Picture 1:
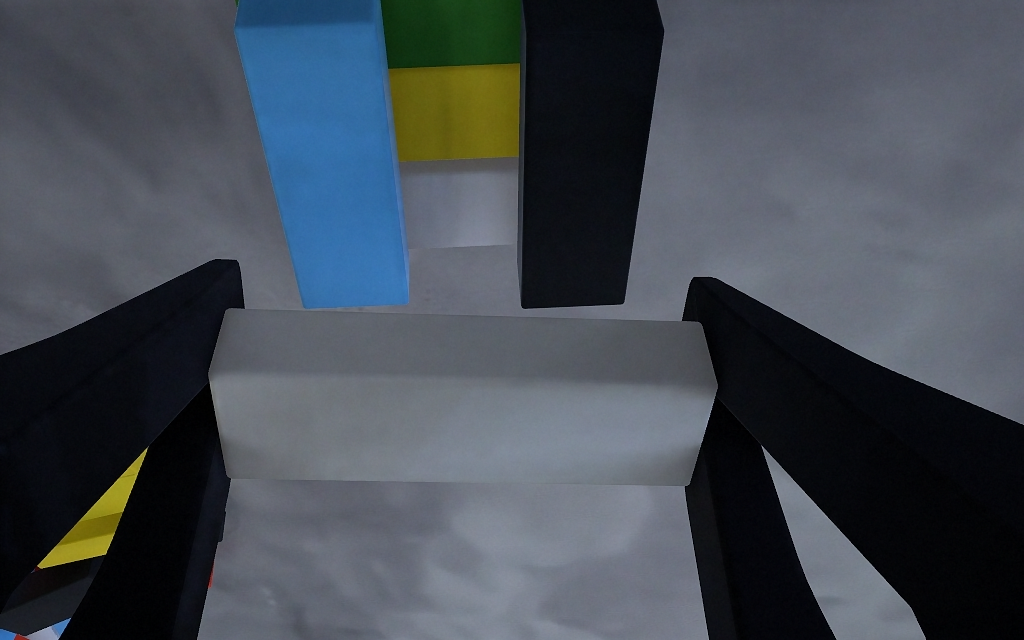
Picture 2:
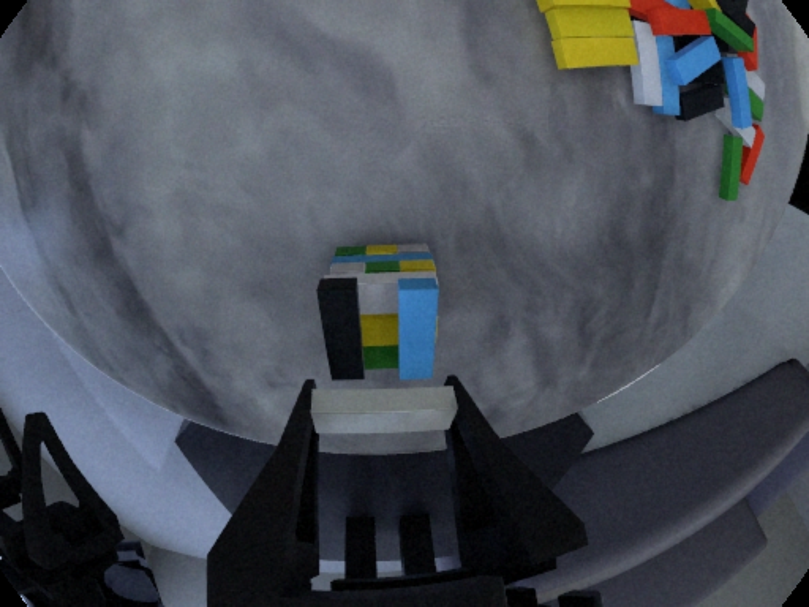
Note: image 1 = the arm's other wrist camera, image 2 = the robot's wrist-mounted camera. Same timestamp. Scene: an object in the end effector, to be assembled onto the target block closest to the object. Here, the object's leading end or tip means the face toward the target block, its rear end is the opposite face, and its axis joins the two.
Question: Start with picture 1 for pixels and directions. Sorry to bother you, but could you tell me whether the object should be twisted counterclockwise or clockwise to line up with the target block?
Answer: Counterclockwise
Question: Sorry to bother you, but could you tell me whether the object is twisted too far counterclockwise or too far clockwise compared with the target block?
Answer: Clockwise
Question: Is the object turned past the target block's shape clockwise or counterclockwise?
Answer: clockwise
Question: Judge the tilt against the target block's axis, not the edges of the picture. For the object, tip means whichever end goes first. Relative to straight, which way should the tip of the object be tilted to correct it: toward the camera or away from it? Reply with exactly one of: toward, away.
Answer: toward
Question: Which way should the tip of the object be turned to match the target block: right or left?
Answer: Left
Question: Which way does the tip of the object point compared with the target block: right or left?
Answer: Right
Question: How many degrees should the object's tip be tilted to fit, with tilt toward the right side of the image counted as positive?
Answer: -2°
